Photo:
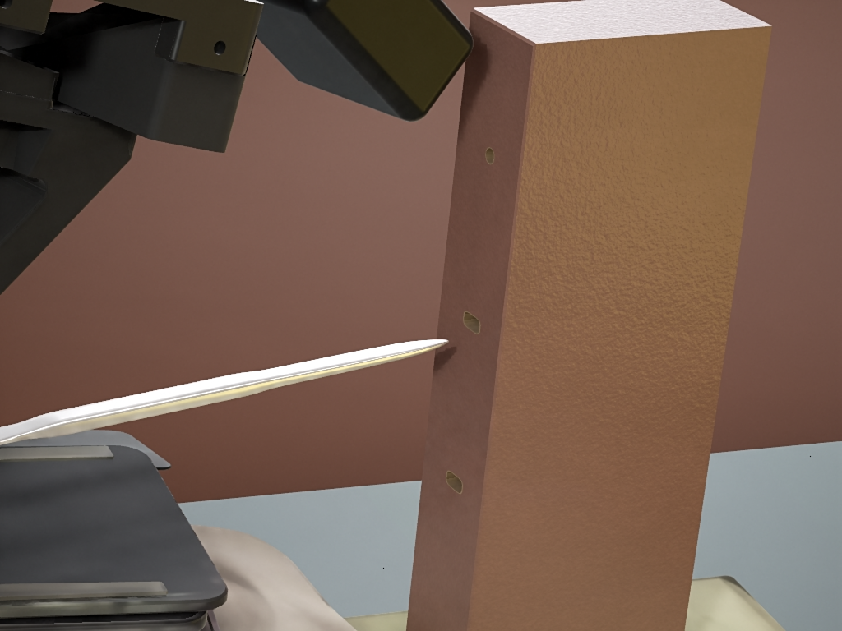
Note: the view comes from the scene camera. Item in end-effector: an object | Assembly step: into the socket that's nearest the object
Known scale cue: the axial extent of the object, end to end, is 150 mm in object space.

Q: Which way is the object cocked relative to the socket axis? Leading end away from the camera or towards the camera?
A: Away
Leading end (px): (447, 340)
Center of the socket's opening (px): (471, 322)
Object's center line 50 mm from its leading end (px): (254, 382)
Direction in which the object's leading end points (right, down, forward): [0.79, -0.16, 0.59]
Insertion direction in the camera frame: [0.86, -0.11, 0.49]
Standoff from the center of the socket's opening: 6.4 mm
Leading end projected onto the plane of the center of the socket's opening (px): (473, 337)
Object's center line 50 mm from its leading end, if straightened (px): (238, 368)
